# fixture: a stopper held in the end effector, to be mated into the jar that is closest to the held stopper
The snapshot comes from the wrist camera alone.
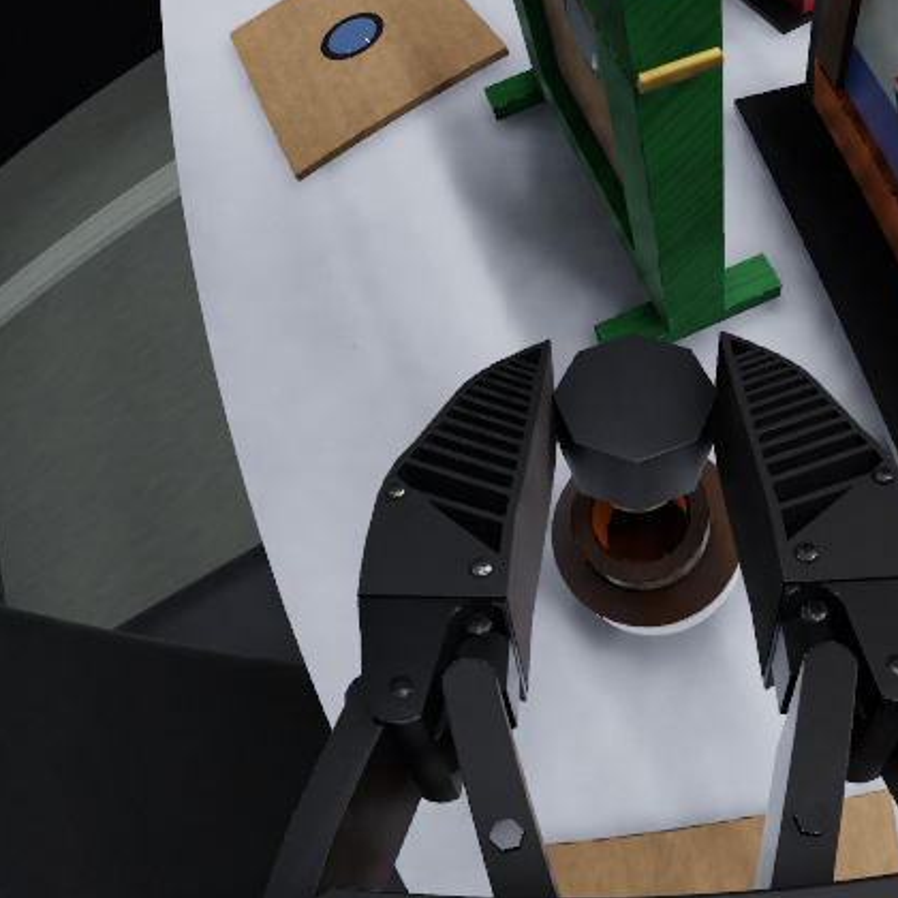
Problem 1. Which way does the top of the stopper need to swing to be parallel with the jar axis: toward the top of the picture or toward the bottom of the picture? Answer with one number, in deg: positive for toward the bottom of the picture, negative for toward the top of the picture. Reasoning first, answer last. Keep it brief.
Leading end at (637, 475)
20 mm back along its center line: (635, 421)
If it were straight, that would be at (626, 447)
The difference has a component of 28.0 px toward the top of the picture
At about 4.75 px/mm, that's 28.0 / 4.75 = 5.9 mm
Its top leans asin(5.9 / 20) = 17° that way, so its leading end points toward the bottom of the picture
Answer: +17
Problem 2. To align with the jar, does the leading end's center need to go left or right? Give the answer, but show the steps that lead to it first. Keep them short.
Leading end at (637, 475), jar at (638, 513)
Gap along the axis ≈ 19.8 mm
Pushed straight in, it lands at (646, 497)
Its miss has a component of 6.7 px right
Scale that way ≈ 4.07 px/mm
Offset = 6.7 / 4.07 = 1.6 mm
Answer: left
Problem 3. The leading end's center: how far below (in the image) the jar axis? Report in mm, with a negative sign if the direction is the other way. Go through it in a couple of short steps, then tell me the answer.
Leading end at (637, 475), jar at (638, 513)
Gap along the axis ≈ 19.8 mm
Pushed straight in, it lands at (646, 497)
Its miss has a component of 16.1 px toward the top of the picture
Scale that way ≈ 3.98 px/mm
Offset = 16.1 / 3.98 = 4.0 mm
Answer: -4.0
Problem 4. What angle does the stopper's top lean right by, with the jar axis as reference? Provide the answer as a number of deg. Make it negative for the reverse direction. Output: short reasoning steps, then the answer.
Leading end at (637, 475)
20 mm back along its center line: (635, 421)
If it were straight, that would be at (626, 447)
The difference has a component of 7.3 px right
At about 4.97 px/mm, that's 7.3 / 4.97 = 1.5 mm
Its top leans asin(1.5 / 20) = 4° that way, so its leading end points left
Answer: +4
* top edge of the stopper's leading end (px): (639, 438)
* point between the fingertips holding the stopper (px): (635, 386)
